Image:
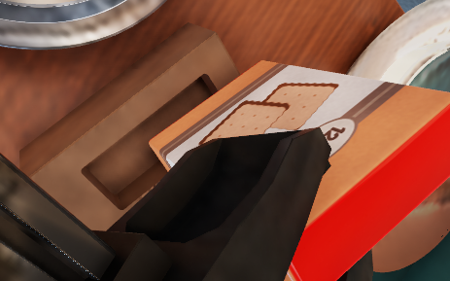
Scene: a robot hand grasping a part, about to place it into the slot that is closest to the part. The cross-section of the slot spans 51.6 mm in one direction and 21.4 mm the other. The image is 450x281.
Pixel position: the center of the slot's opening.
[162, 143]
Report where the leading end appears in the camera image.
[217, 119]
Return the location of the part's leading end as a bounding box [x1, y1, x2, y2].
[145, 58, 280, 181]
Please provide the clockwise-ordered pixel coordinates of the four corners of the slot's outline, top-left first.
[78, 170], [205, 71], [236, 119], [121, 211]
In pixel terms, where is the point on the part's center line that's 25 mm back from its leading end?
[255, 137]
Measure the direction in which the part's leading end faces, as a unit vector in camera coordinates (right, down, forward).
[-0.46, -0.30, 0.83]
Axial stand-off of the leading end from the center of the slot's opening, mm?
4.2 mm
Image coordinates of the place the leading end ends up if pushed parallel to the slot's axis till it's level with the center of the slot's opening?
[212, 115]
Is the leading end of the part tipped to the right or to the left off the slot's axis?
left
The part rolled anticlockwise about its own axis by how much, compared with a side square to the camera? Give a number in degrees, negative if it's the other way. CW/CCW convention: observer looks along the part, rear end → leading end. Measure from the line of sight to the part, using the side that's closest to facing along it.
-32
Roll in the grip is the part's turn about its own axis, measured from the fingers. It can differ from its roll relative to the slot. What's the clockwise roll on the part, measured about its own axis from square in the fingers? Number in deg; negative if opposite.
6
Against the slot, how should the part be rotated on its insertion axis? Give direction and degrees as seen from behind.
Anticlockwise 5°
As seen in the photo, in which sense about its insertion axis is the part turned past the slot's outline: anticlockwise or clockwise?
clockwise
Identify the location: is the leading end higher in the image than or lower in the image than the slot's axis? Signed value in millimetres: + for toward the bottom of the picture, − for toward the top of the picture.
-7.1
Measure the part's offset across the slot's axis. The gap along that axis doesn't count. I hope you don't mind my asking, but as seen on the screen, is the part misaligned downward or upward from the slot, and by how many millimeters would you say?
Upward, 7.1 mm
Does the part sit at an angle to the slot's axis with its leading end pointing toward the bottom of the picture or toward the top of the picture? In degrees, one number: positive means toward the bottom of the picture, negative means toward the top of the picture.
6
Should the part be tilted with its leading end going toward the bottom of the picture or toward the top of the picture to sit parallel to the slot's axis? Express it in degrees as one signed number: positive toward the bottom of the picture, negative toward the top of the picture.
-6
